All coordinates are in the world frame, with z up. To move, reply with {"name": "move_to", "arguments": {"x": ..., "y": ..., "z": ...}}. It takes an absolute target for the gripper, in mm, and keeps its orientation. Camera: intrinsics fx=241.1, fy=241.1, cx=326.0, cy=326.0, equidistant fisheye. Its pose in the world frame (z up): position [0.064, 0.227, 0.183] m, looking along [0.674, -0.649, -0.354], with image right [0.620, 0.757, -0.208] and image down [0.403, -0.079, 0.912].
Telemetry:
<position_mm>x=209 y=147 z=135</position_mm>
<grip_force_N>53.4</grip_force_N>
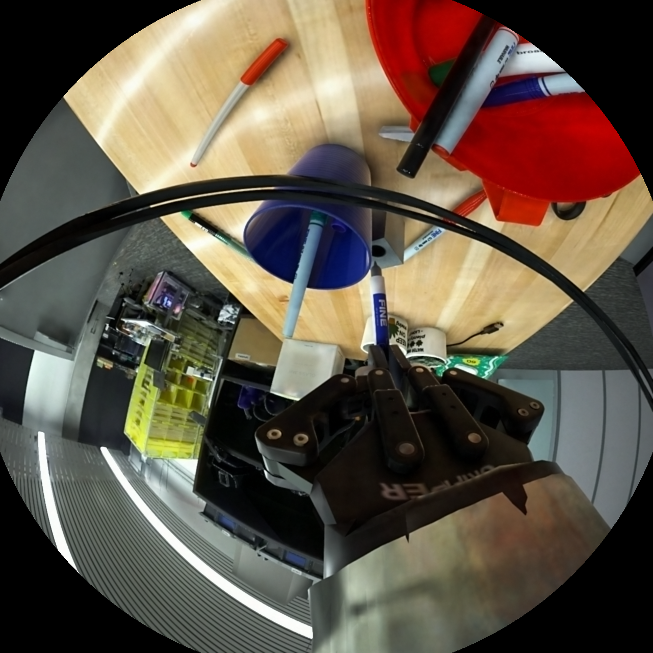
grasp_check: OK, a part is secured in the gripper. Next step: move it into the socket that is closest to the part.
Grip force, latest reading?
53.4 N
